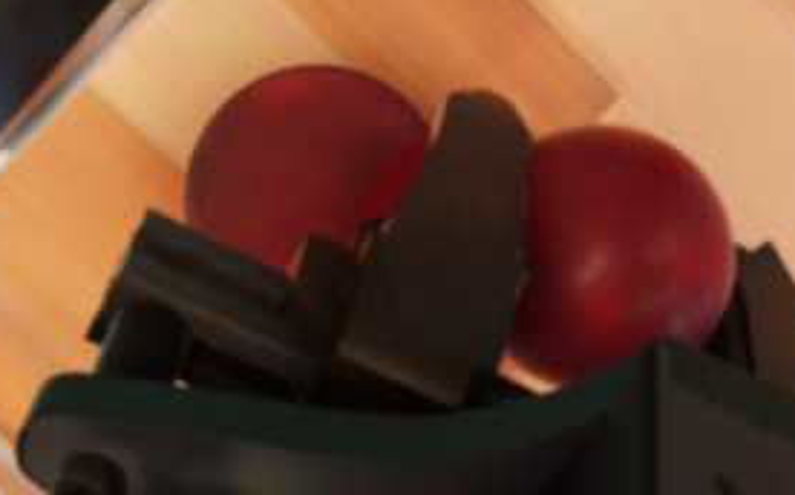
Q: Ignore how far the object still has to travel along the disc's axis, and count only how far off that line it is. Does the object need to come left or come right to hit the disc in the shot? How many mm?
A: Left, 22.9 mm
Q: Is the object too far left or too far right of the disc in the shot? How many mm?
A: Right, 22.9 mm
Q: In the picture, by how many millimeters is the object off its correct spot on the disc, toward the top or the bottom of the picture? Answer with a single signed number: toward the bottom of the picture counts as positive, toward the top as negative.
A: +8.3 mm
